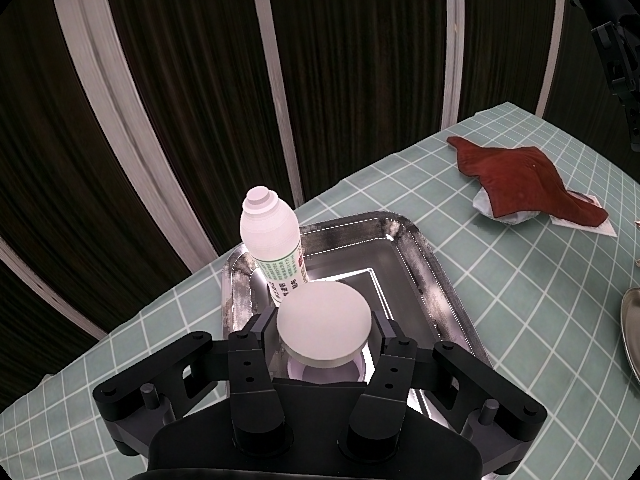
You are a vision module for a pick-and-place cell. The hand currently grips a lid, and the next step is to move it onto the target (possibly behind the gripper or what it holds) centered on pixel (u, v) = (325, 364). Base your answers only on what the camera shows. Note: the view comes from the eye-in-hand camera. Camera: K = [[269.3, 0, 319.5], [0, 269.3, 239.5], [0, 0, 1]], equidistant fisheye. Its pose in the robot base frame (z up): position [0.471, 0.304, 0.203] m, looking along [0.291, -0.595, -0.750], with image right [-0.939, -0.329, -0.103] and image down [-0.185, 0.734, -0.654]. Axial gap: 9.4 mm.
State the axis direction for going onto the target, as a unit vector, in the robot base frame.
[0.00, 0.00, -1.00]

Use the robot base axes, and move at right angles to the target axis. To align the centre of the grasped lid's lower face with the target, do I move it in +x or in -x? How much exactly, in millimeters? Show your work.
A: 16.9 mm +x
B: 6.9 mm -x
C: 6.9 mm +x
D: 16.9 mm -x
Move right ≈ -4.8 mm, along [-0.84, -0.55, 0.00]
Move away from the camera ≈ -19.9 mm, along [0.55, -0.84, 0.00]
x: -4.8 × -0.84 + -19.9 × 0.55 = -6.9 mm
Answer: B

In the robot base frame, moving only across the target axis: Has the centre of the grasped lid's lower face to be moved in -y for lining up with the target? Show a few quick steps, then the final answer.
Move right ≈ -4.8 mm, along [-0.84, -0.55, 0.00]
Move away from the camera ≈ -19.9 mm, along [0.55, -0.84, 0.00]
y: -4.8 × -0.55 + -19.9 × -0.84 = 19.4 mm
Answer: No

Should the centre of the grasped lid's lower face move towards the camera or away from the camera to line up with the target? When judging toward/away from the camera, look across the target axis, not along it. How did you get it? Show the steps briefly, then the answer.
Lower end at (324, 326), target at (325, 364)
Gap along the axis ≈ 9.4 mm
Pushed straight on, it lands at (325, 332)
Its miss has a component of 30.9 px away from the camera
Scale that way ≈ 1.56 px/mm
Offset = 30.9 / 1.56 = 19.8 mm
Answer: Towards

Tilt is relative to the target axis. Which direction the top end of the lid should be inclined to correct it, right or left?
It should be inclined to the left.

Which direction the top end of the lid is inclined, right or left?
It is inclined to the right.

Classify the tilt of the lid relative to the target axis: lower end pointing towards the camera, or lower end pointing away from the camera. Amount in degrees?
Towards, 6°

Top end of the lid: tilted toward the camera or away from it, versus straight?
Away

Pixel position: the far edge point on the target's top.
(316, 330)

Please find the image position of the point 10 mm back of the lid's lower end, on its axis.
(324, 317)

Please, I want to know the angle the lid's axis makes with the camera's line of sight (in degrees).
30°

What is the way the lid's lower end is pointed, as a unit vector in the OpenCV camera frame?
[0.00, 0.75, 0.66]

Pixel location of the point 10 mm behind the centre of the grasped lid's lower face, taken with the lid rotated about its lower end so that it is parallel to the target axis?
(322, 319)
